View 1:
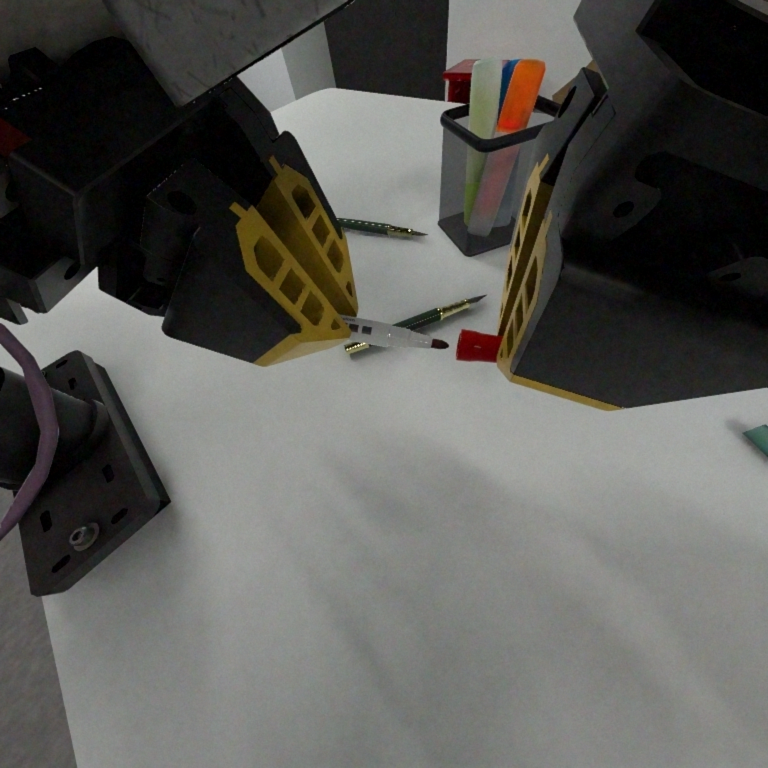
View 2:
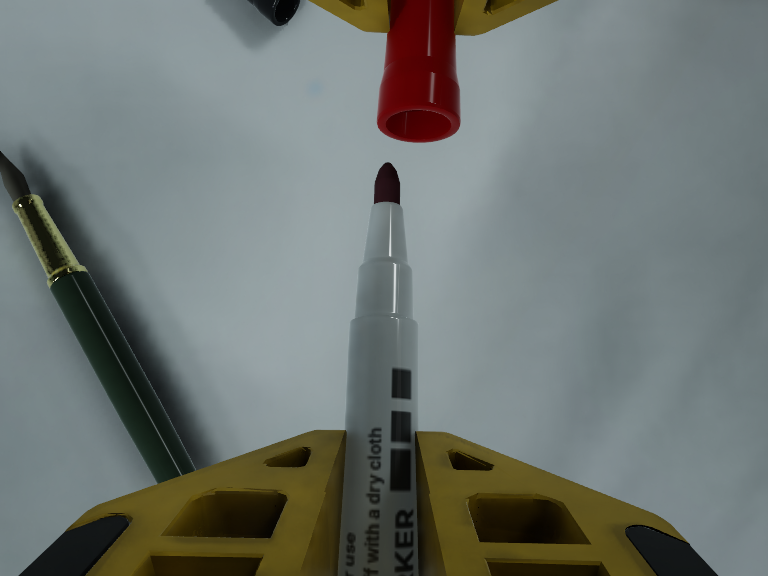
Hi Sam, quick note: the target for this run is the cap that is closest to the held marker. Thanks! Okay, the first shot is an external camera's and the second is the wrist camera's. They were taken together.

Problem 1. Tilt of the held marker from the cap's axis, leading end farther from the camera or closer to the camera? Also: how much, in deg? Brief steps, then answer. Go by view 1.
If it were straight, the held marker would be seen about 88° from end-on
It's seen about 83° from end-on
Its rear end leans 88 - 83 = 5° closer to the camera, so its leading end points farther from the camera
Final answer: 5° farther
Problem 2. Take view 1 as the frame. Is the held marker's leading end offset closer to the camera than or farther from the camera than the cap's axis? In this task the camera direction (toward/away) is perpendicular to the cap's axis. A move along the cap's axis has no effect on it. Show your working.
View 1: leading end at [449, 346], cap at [458, 344]
View 2: leading end at [387, 163], cap at [418, 126]
Let g be the gap along the axis, d the offset away from view 1's camera, and s the offset downward in view 1
s ≈ 1.1 mm
In view 1 it looks 4.1 mm out along the axis: 1.0 g + 0.07 d = 4.1
In view 2 it looks -5.2 mm across the axis (right is positive): -0.65 d + 0.76 s = -5.2
Solving: g = 3.4 mm, d = 9.3 mm
Final answer: Farther
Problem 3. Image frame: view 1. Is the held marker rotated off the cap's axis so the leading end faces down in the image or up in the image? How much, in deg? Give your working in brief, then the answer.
Leading end at [449, 346]
30 mm back along its center line: [387, 335]
If it were straight, that would be at [387, 338]
The difference has a component of 2.8 px up in the image
At about 2.06 px/mm, that's 2.8 / 2.06 = 1.4 mm
Its rear end leans asin(1.4 / 30) = 3° that way, so its leading end points down in the image
Final answer: 3° down
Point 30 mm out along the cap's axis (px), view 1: [391, 336]
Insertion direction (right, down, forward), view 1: [0.97, 0.16, -0.17]
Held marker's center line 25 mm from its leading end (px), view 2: [384, 299]
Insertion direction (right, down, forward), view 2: [0.04, -0.98, 0.19]
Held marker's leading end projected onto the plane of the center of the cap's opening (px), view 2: [388, 145]
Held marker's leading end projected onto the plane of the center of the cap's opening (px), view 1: [456, 347]
